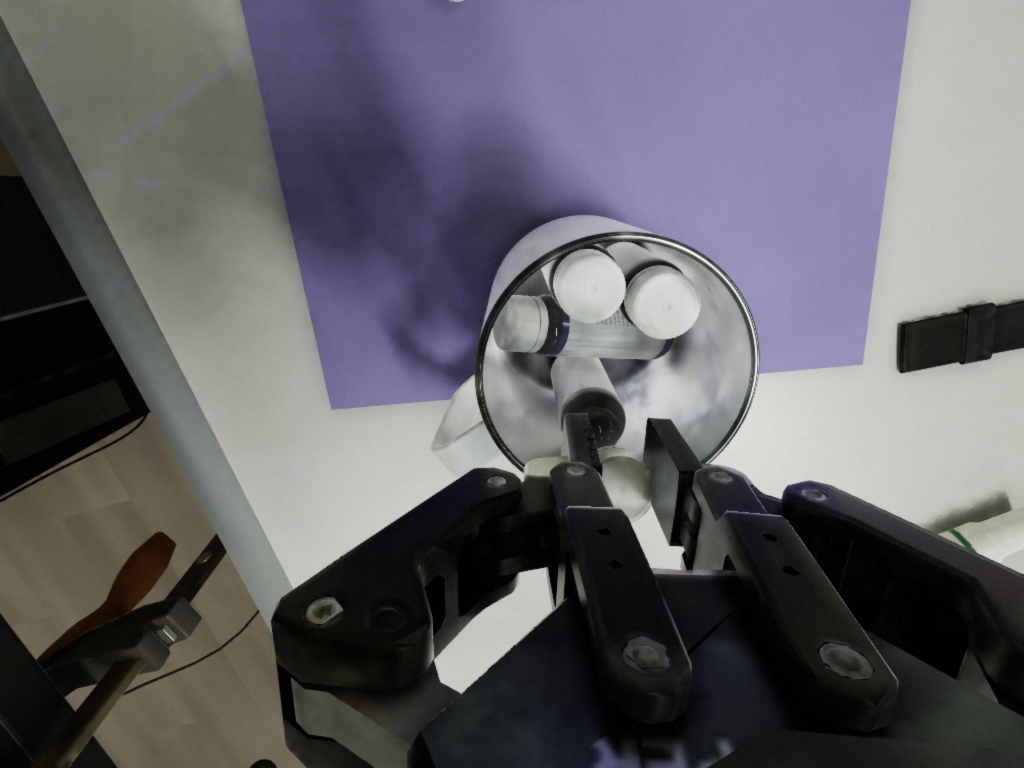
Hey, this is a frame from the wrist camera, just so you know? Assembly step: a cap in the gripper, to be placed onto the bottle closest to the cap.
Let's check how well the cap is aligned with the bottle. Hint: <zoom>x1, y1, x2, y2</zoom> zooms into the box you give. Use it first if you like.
<zoom>540, 390, 710, 560</zoom>
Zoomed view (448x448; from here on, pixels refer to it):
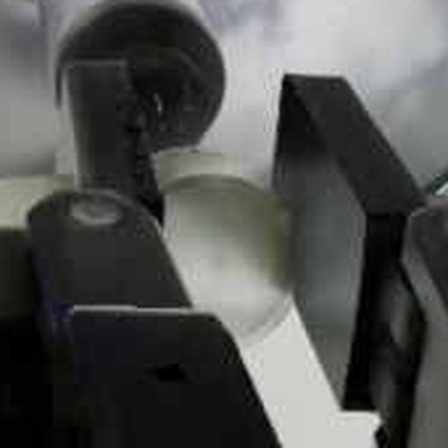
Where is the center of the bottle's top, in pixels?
[150, 113]
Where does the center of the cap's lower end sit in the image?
[189, 234]
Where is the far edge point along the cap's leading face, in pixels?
[219, 317]
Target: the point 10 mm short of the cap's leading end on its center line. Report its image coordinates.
[204, 257]
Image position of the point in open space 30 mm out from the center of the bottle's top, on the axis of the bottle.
[187, 225]
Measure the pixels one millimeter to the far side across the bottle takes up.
6.8
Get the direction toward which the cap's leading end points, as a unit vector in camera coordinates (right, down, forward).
[0.02, -0.09, 1.00]
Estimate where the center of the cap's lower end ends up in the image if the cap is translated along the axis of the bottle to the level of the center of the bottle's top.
[162, 151]
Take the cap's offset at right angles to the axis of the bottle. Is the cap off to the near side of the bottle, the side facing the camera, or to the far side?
far
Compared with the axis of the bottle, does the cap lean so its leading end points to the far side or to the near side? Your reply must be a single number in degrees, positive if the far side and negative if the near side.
14.2
